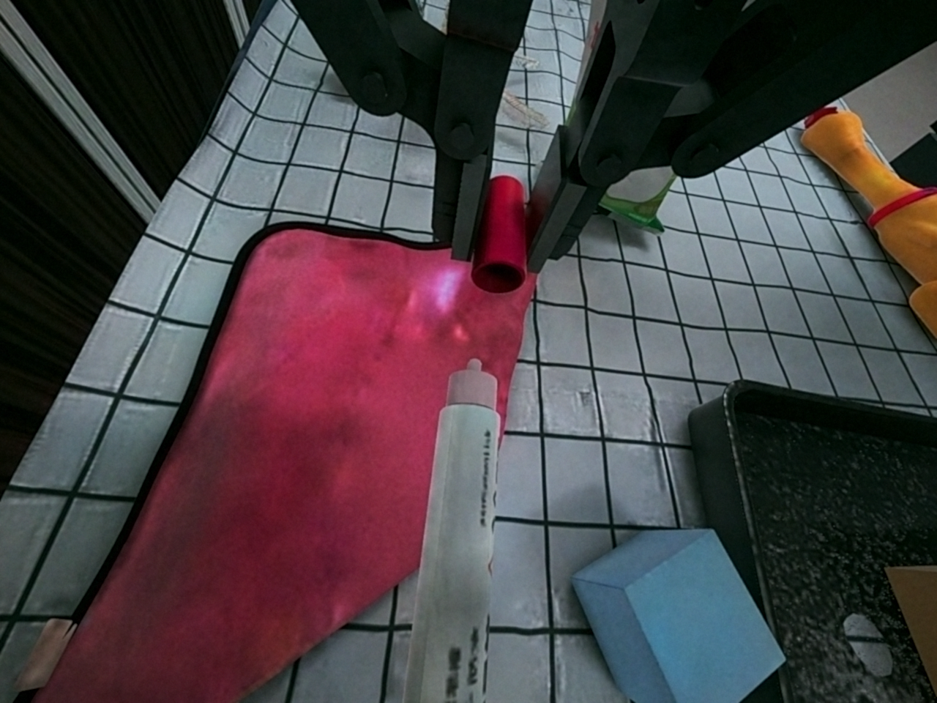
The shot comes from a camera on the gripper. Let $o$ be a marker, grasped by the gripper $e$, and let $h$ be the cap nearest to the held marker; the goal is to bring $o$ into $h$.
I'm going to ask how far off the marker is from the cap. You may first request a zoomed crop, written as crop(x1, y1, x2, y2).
crop(300, 140, 710, 550)
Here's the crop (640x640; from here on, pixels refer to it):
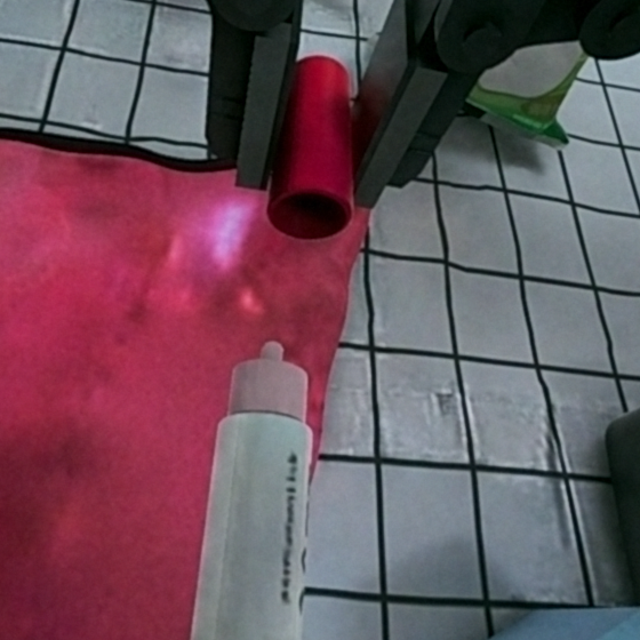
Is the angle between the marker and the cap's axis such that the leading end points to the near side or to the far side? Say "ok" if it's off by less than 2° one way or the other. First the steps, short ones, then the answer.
If it were straight, the marker would be seen about 65° from end-on
It's seen about 64° from end-on
Its rear end leans 65 - 64 = 1° to the near side, so its leading end points to the far side
Answer: ok
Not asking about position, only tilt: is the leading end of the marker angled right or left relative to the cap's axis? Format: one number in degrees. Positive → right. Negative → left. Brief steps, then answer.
Leading end at [273, 342]
30 mm back along its center line: [256, 522]
If it were straight, that would be at [258, 523]
The difference has a component of 1.3 px left
At about 6.69 px/mm, that's 1.3 / 6.69 = 0.2 mm
Its rear end leans asin(0.2 / 30) = 0° that way
Answer: 0
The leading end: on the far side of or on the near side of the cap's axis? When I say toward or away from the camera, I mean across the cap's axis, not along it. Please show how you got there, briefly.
Leading end at [273, 342], cap at [309, 217]
Gap along the axis ≈ 25.7 mm
Pushed straight in, it lands at [283, 221]
Its miss has a component of 6.0 px to the far side
Scale that way ≈ 3.22 px/mm
Offset = 6.0 / 3.22 = 1.9 mm
Answer: far side
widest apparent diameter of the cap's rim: 73 px
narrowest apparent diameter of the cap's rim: 45 px
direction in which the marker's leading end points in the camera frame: [0.09, -0.89, 0.45]
